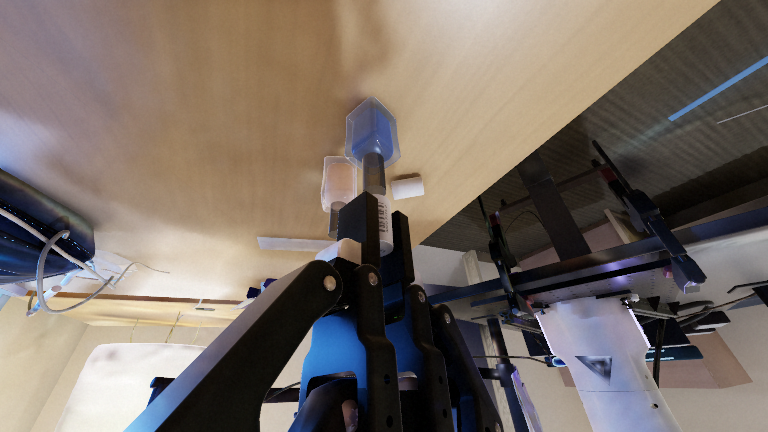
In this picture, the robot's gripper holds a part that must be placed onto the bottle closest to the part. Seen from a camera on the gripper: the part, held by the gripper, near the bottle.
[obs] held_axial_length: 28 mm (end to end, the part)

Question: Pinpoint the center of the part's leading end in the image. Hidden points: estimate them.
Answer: [374, 204]
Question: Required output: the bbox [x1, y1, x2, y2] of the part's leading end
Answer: [358, 193, 390, 214]
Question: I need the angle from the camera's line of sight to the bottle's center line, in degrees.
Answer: 52
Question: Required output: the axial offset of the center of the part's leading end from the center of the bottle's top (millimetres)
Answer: 8
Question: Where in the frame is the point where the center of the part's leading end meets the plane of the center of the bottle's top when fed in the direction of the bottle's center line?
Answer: [374, 192]
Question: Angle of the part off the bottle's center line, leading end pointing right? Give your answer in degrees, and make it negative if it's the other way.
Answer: +1
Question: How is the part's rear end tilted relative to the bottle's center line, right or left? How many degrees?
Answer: 1 degree left
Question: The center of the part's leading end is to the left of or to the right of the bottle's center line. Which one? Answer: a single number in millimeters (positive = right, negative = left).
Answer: 0
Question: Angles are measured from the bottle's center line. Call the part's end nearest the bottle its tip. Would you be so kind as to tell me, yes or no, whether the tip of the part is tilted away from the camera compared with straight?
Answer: Yes
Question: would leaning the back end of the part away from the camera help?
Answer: yes
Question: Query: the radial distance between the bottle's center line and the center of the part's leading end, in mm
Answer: 0
